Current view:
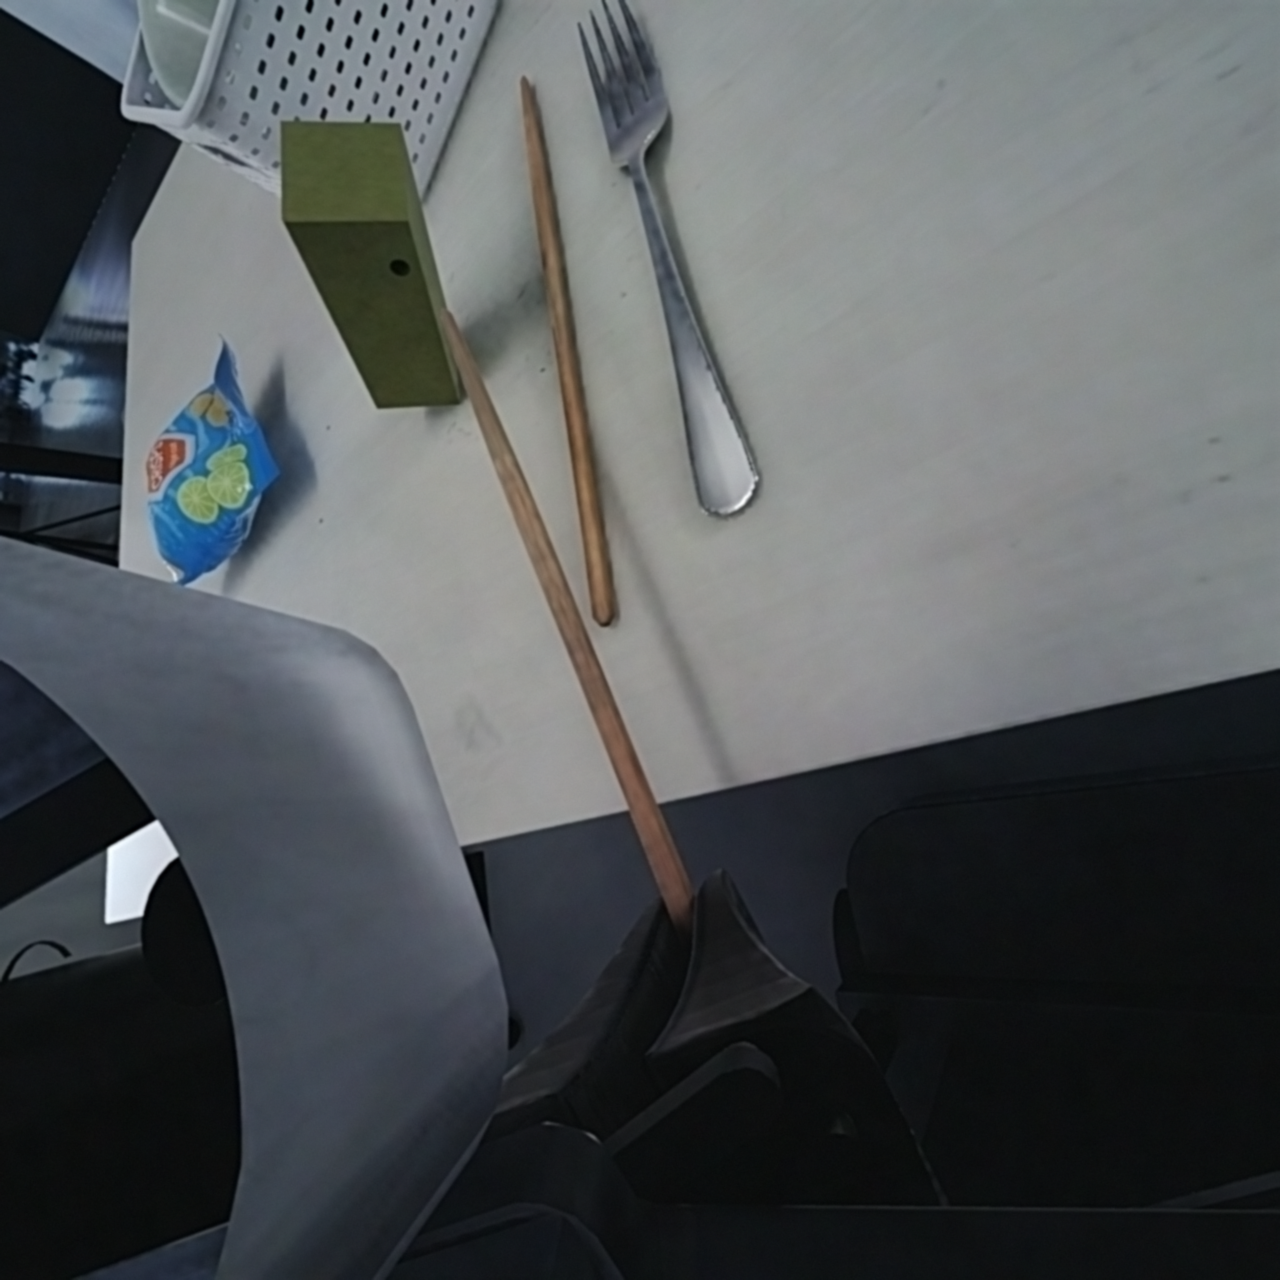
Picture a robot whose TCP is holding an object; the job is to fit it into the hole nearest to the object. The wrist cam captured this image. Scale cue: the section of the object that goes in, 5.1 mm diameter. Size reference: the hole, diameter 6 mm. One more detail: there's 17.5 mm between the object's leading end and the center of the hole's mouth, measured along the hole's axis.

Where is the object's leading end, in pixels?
(444, 309)

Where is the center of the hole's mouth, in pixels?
(400, 267)

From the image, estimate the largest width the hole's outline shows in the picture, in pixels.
21 px

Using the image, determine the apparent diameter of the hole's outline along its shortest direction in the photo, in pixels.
15 px

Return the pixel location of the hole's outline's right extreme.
(410, 269)

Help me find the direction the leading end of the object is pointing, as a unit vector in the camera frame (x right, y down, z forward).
[-0.38, -0.87, 0.31]

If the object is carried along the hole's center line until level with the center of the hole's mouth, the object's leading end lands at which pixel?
(440, 264)

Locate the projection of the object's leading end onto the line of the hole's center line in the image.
(403, 313)

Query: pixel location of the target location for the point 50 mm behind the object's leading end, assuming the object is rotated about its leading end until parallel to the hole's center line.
(456, 449)

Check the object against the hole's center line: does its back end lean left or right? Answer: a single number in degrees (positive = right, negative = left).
12

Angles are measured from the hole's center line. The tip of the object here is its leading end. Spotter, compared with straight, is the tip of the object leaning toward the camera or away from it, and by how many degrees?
Away from the camera, 9°
